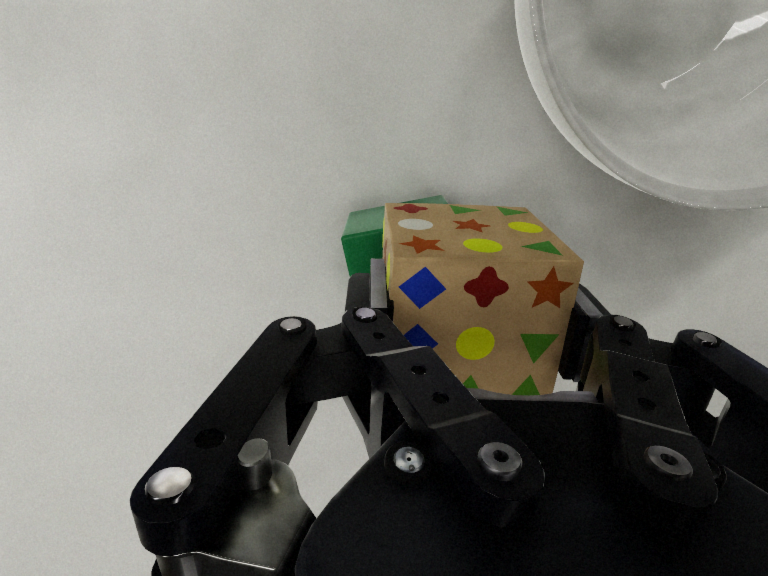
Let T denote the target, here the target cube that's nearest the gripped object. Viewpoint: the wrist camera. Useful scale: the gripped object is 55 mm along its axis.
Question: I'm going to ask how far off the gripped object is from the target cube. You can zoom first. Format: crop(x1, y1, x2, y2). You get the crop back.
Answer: crop(290, 90, 690, 490)
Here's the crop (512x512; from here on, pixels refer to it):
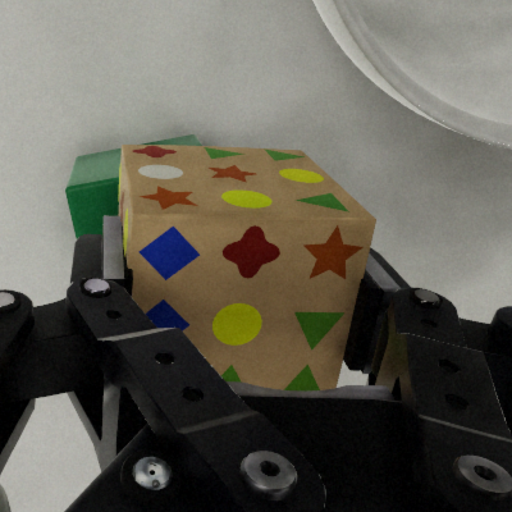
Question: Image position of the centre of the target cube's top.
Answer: [151, 244]
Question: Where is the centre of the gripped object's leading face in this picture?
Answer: [203, 228]
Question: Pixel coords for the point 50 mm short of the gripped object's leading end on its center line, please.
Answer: [234, 312]
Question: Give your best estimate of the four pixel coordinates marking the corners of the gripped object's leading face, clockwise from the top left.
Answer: [121, 141], [302, 148], [274, 303], [114, 299]
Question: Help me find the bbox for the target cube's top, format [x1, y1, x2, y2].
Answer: [63, 159, 233, 321]
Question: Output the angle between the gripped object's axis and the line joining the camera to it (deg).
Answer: 25°
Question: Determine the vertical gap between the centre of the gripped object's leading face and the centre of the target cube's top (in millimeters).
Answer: 9.9 mm
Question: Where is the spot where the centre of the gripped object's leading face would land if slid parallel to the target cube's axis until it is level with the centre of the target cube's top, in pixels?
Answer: [199, 218]
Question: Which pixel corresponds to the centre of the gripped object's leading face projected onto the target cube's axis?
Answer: [153, 255]
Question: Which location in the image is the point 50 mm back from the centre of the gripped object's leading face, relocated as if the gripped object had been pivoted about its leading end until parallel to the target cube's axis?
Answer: [231, 296]
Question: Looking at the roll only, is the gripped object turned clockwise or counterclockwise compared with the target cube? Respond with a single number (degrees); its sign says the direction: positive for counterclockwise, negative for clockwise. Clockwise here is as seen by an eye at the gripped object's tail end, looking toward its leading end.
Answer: -13
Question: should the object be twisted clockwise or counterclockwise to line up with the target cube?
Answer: counterclockwise
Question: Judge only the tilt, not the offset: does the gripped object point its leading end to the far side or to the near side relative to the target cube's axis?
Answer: Near side
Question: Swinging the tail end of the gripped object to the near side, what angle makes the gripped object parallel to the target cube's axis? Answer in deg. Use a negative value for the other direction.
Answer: 5
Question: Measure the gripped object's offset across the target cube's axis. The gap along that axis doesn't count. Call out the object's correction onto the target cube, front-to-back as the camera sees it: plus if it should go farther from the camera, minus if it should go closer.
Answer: +4.6 mm
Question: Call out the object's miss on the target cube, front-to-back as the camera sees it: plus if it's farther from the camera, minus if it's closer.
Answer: -4.6 mm
